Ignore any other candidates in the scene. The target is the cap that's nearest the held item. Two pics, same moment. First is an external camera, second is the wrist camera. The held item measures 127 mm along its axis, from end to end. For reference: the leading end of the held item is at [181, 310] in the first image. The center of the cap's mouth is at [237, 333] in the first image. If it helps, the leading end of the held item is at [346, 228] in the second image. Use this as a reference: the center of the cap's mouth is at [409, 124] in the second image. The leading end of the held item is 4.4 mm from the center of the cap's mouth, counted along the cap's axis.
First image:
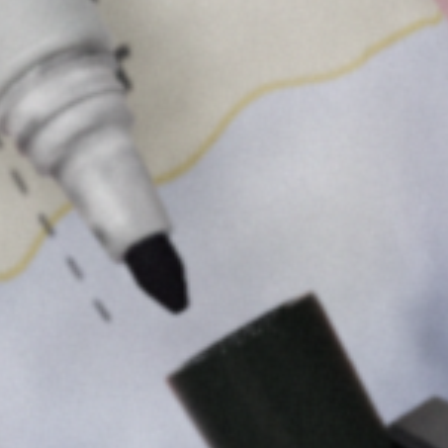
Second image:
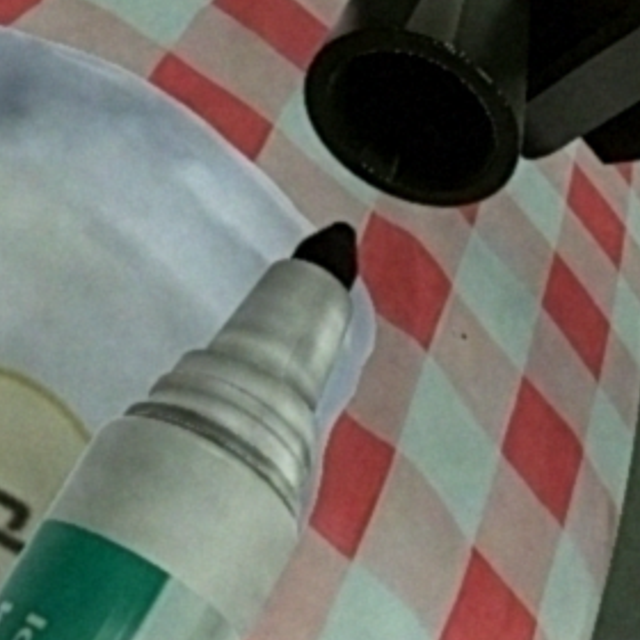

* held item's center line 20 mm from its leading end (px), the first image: [82, 139]
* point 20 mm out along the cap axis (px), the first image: [126, 144]
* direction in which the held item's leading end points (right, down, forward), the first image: [0.50, 0.86, -0.01]
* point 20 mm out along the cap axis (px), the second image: [351, 286]
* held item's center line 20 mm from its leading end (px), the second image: [243, 409]
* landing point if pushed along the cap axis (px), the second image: [358, 197]
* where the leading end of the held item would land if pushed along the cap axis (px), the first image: [204, 348]
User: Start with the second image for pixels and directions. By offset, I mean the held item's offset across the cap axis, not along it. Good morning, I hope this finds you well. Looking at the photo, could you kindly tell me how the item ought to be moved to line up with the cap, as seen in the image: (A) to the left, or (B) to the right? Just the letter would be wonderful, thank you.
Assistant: B
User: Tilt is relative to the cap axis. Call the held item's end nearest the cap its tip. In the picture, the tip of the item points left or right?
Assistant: right
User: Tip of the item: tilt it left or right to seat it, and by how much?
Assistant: Left by 5°
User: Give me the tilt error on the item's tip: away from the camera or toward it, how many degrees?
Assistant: Toward the camera, 8°
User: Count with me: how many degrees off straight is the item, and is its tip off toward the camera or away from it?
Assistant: 8 degrees, toward the camera.
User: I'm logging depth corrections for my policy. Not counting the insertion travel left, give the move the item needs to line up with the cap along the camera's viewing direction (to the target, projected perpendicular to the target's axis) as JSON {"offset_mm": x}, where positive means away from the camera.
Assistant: {"offset_mm": -10}
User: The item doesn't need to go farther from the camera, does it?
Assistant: No, it doesn't.
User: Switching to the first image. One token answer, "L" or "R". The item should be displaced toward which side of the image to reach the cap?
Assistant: R
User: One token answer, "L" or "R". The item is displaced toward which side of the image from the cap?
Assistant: L
